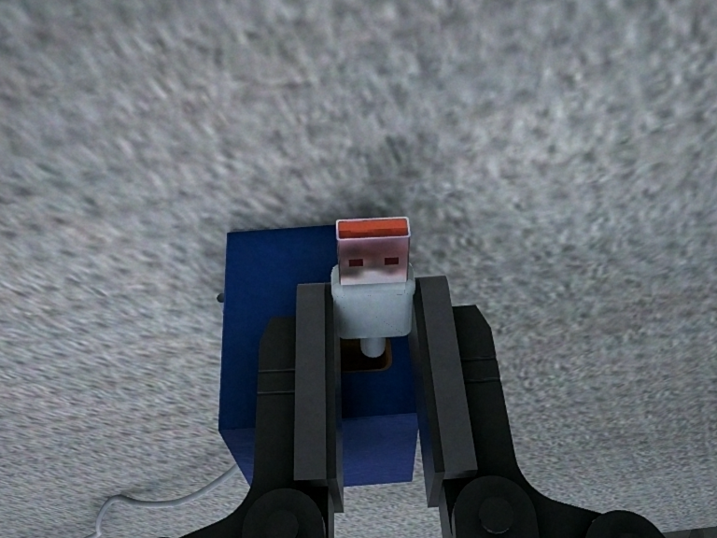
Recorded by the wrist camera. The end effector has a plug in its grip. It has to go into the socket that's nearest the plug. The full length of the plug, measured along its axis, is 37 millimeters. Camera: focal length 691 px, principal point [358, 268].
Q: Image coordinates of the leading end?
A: [372, 347]
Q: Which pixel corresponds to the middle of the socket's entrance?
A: [350, 353]
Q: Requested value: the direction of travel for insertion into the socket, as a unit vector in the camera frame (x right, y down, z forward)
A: [0.03, 0.55, 0.84]
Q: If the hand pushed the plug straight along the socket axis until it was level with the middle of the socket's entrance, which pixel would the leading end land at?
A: [373, 353]
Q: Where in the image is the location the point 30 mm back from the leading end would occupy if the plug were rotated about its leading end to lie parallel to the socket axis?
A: [370, 267]
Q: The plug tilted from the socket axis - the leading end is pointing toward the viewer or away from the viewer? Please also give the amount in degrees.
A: toward, 5.1°
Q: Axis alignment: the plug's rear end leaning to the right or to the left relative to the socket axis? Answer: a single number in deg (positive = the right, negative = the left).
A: 1.0
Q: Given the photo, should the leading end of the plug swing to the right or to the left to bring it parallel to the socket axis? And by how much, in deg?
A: right, 1.0°
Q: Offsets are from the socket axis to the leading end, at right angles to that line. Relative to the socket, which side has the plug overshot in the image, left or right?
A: Right
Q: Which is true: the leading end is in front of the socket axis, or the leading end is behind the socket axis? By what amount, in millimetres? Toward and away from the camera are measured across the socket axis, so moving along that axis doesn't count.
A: 0 mm
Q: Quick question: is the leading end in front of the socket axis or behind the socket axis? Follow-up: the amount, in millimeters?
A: 0 mm
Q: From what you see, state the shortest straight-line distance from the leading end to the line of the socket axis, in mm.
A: 5 mm
